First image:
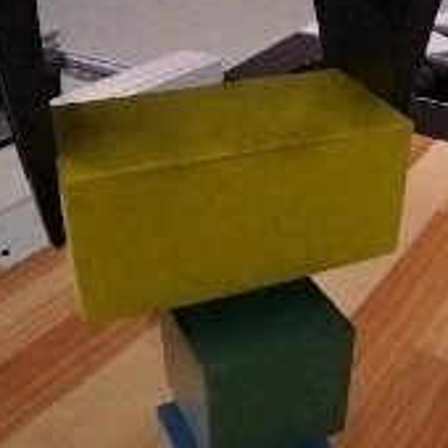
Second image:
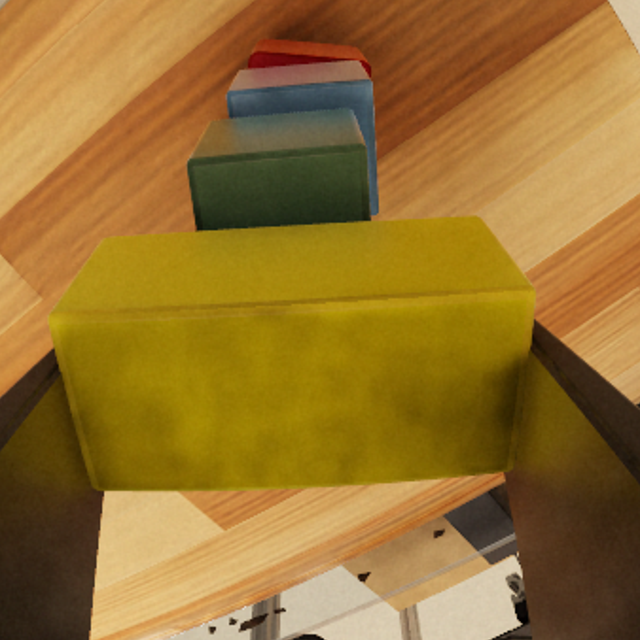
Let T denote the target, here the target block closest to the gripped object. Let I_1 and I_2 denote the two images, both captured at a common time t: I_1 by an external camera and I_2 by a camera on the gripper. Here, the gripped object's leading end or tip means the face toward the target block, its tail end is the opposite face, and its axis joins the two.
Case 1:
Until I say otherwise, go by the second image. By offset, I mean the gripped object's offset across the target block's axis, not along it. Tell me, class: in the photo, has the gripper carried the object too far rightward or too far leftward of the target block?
It has carried it too far rightward.
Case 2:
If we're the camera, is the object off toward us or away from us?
away from us
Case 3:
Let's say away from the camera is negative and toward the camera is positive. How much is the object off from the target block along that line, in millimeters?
-9.4 mm
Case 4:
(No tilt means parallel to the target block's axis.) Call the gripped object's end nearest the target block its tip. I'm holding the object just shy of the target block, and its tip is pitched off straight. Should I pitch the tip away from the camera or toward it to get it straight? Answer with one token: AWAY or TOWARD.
TOWARD
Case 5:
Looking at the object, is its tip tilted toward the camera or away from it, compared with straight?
away
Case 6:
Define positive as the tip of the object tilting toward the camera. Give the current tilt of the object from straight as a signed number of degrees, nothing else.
-3
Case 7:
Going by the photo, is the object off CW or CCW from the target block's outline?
It's off 2° CW.
